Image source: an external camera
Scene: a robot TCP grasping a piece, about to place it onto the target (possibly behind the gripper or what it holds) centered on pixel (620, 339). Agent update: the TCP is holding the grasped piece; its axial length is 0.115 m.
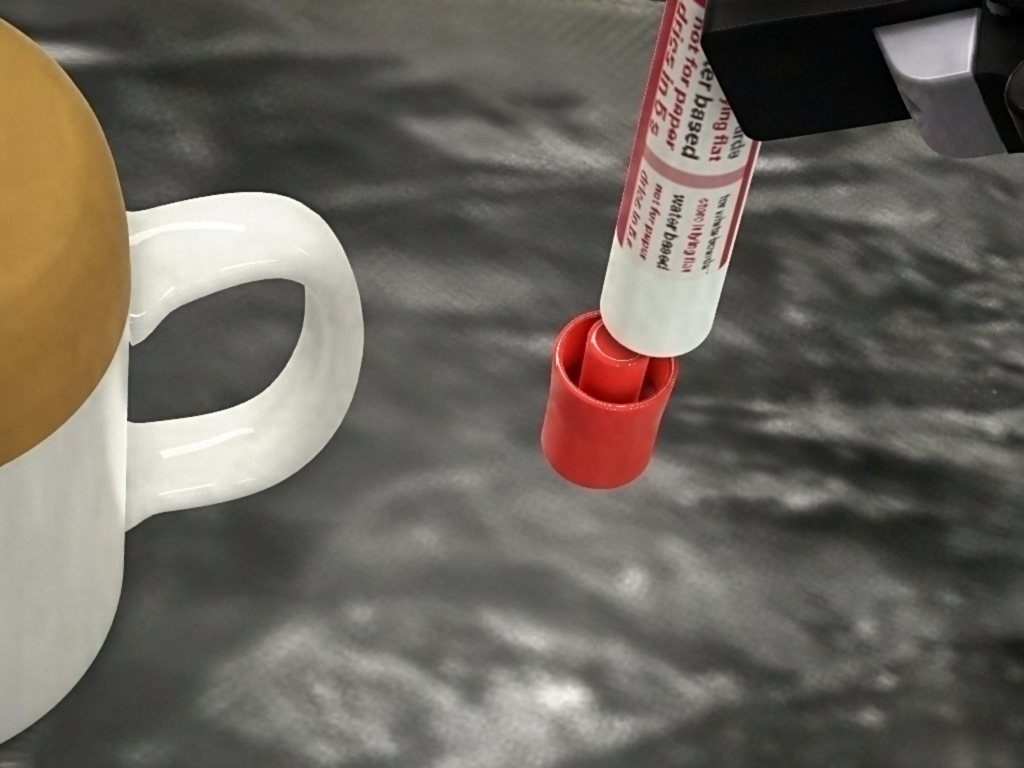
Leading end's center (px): [655, 313]
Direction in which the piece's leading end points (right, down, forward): [-0.12, 0.59, 0.80]
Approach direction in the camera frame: [-0.11, 0.58, 0.80]
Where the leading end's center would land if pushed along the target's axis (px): [653, 322]
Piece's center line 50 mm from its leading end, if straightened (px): [708, 96]
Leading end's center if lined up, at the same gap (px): [622, 331]
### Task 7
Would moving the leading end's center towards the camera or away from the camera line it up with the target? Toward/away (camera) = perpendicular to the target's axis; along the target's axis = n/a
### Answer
Towards
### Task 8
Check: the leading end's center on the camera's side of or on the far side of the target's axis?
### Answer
Far side
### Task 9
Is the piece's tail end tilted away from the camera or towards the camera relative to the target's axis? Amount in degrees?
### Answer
0 degrees
